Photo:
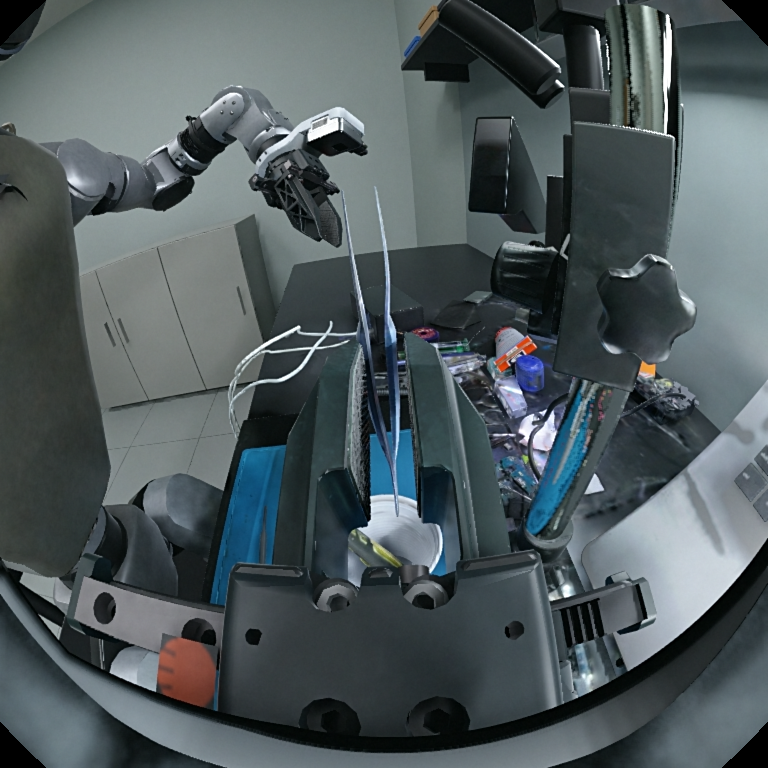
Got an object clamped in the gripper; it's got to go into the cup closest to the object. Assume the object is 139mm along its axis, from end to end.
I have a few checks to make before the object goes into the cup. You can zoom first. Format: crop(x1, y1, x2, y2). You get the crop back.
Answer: crop(300, 420, 600, 720)
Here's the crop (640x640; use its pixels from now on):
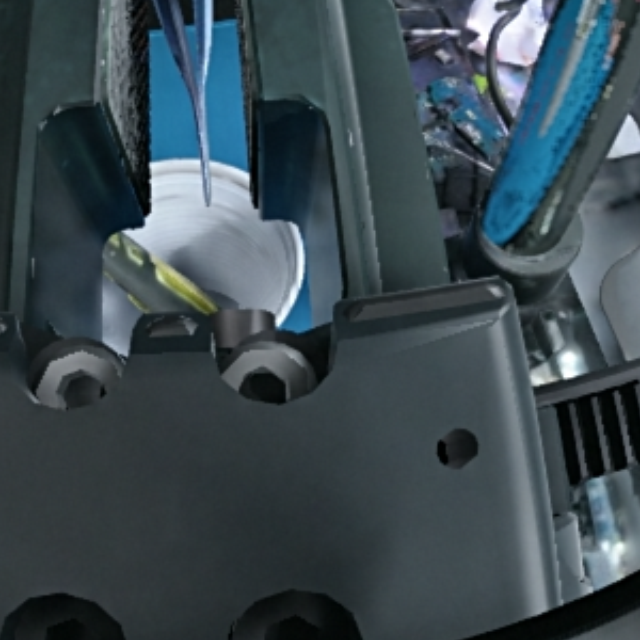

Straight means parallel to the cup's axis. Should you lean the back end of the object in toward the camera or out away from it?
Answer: away

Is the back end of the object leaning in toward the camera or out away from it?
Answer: toward

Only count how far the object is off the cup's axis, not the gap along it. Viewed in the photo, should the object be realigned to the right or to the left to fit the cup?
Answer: Left

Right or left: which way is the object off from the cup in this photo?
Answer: It's off to the right.

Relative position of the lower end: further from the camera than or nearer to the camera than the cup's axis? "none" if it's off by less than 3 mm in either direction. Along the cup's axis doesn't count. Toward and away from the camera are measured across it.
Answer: nearer

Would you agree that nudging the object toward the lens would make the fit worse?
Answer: Yes

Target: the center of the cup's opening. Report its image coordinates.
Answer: [175, 256]

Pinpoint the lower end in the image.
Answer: [208, 192]

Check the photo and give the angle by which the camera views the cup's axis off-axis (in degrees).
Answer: 31°

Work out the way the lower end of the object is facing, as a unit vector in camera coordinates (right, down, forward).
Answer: [0.09, 0.78, 0.62]

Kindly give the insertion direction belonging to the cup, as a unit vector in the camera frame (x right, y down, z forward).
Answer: [0.09, 0.82, 0.56]

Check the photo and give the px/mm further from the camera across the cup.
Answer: 3.0

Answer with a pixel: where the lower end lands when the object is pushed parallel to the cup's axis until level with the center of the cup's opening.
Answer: [218, 279]
